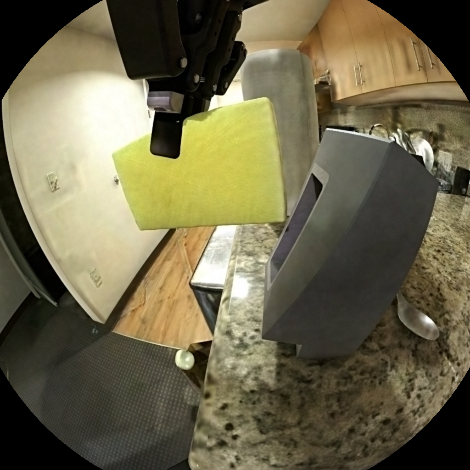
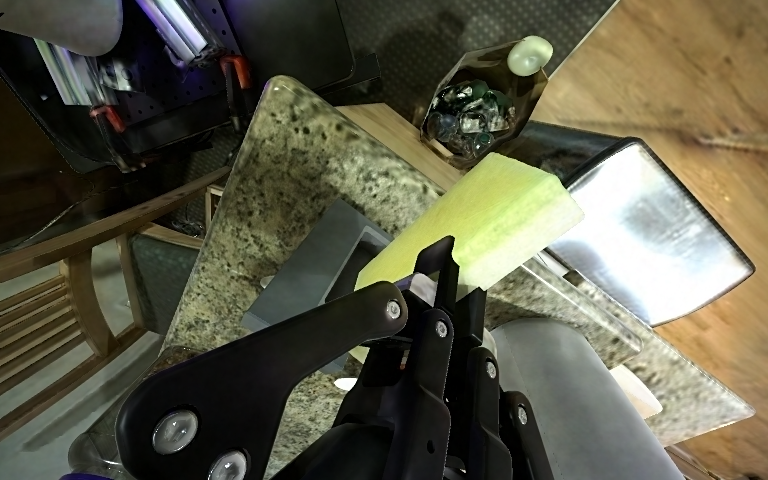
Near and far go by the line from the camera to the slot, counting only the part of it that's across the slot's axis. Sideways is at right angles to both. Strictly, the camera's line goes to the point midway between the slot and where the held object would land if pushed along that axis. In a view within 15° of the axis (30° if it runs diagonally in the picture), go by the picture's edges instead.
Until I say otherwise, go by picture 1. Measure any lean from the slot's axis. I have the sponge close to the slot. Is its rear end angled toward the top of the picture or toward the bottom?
Bottom
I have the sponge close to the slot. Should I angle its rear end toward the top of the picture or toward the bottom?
Top
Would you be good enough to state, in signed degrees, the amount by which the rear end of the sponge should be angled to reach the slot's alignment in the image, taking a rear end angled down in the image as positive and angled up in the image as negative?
-23°
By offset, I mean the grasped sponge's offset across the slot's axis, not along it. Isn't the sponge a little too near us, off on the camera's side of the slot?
Yes
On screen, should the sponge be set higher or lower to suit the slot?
lower
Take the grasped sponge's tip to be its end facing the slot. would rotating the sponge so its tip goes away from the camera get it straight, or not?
yes
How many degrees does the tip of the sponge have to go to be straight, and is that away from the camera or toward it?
16°, away from the camera
